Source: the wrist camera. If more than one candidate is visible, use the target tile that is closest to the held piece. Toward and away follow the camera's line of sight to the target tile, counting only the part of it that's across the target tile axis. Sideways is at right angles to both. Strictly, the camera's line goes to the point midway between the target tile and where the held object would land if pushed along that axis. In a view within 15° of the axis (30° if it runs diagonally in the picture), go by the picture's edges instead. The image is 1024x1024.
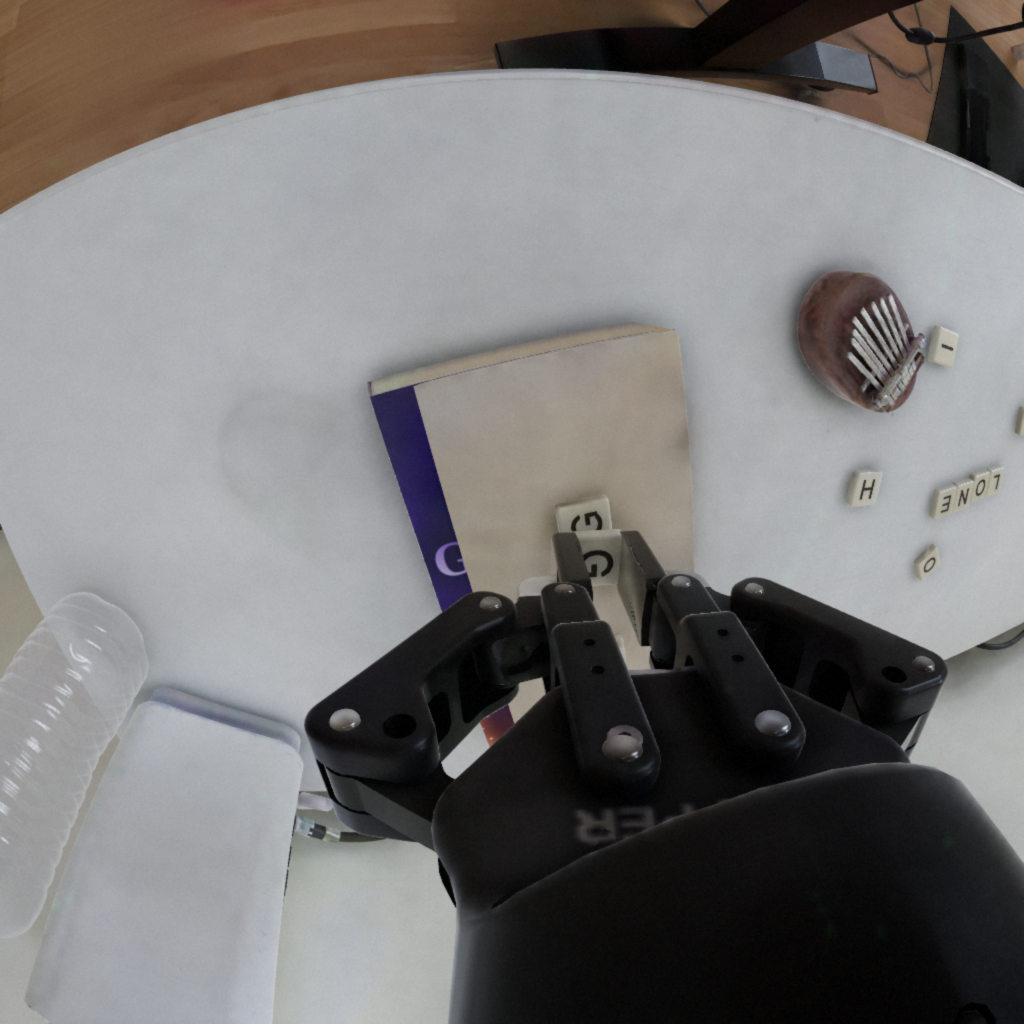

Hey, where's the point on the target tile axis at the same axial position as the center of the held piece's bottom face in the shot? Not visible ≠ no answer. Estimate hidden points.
(596, 547)
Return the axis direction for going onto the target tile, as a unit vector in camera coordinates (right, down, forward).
[-0.11, -0.44, 0.89]
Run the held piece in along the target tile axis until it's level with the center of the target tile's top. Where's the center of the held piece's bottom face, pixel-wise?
(583, 534)
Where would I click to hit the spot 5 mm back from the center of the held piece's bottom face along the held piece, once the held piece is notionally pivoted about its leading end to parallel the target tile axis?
(596, 562)
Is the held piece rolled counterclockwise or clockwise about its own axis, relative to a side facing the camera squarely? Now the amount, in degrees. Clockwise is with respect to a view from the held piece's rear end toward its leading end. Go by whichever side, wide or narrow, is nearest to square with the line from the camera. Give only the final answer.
clockwise, 16 deg
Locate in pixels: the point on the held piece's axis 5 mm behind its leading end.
(595, 562)
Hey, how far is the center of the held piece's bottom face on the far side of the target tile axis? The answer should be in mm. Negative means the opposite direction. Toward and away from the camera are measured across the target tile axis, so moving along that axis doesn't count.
2
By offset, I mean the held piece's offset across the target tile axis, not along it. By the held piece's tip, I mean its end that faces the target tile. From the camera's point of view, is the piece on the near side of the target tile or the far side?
The far side.
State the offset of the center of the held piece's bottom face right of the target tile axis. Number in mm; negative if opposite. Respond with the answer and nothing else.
-2
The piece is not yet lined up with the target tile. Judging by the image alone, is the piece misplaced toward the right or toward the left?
Toward the left
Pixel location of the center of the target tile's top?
(586, 527)
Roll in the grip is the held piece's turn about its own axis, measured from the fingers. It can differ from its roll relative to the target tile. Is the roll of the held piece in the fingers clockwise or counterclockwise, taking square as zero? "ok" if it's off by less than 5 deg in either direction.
ok
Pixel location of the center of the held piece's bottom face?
(593, 554)
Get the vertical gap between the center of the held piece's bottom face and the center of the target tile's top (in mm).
15 mm
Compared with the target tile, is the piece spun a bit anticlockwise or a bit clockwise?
clockwise
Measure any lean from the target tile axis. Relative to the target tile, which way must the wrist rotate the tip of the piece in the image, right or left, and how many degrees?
Left, 5 degrees
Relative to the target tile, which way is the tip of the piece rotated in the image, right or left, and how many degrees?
Right, 5 degrees
